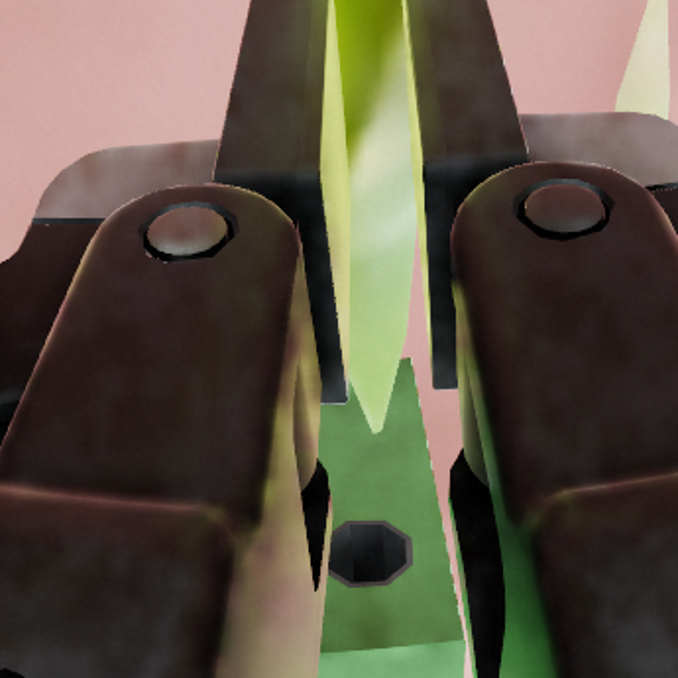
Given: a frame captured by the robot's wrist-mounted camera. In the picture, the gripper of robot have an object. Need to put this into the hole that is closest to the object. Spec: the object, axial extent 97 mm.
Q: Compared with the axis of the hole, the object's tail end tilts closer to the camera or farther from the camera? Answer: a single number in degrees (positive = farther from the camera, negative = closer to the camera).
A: -2

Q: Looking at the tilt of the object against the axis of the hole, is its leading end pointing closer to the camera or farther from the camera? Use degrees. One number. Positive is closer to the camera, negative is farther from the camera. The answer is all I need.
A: -2

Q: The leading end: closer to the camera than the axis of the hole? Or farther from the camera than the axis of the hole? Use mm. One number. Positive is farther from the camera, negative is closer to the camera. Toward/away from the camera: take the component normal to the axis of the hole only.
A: -3.5

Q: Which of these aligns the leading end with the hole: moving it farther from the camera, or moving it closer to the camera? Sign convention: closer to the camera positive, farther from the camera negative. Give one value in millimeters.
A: -3.5

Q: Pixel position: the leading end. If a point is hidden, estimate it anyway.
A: (376, 431)

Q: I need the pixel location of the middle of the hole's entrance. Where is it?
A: (365, 552)

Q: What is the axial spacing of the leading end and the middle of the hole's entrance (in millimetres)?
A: 27.4

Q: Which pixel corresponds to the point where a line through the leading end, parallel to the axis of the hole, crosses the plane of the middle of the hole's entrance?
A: (383, 570)

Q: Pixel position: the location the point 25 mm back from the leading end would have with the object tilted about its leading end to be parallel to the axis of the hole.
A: (367, 262)
